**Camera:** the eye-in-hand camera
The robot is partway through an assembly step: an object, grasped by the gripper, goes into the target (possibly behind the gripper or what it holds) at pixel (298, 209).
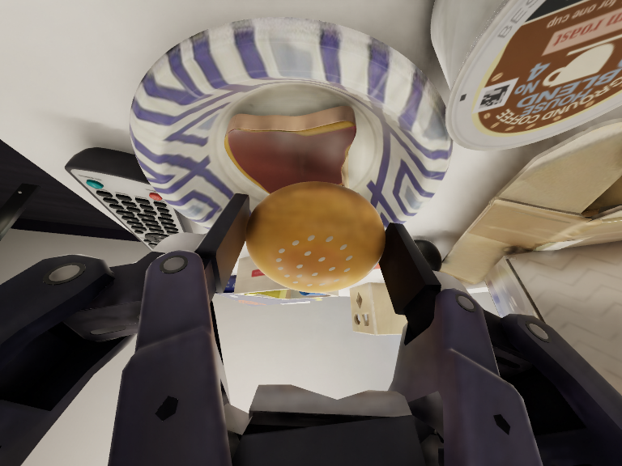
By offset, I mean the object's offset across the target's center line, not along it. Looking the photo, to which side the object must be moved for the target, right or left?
Left
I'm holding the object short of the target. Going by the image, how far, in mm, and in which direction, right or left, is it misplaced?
9.3 mm, right
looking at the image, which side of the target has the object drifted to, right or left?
right
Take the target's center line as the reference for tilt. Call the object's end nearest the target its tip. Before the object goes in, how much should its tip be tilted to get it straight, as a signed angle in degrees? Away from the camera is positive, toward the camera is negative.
-23.8°
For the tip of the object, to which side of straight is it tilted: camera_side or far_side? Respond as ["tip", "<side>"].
["tip", "far_side"]
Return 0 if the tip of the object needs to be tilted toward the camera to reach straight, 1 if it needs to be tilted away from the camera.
0
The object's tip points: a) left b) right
b
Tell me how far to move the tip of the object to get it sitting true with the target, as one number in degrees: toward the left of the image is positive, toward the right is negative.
1.9°
